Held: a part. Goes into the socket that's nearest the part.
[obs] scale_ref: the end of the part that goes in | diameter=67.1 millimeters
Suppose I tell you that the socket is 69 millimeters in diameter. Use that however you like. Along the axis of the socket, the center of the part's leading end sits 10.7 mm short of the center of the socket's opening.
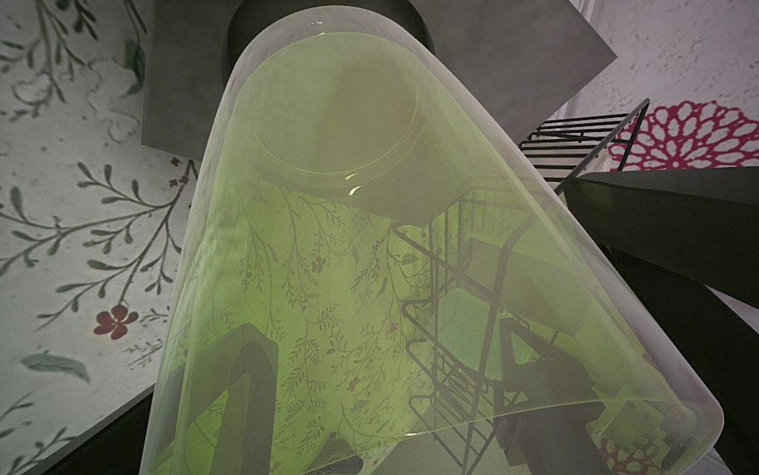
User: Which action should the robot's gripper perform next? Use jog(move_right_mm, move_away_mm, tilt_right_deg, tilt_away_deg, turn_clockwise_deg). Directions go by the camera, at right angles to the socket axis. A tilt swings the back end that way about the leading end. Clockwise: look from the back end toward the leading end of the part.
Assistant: jog(0.3, 0.6, -6, -5, 0)
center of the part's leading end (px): (336, 114)
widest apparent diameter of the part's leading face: 203 px
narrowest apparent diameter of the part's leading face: 175 px
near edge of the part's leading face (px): (326, 2)
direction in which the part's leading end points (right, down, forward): [-0.23, -0.85, 0.46]
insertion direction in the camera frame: [-0.14, -0.82, 0.56]
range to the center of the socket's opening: 11.5 cm
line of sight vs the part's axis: 39.7°
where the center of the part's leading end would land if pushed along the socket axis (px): (334, 95)
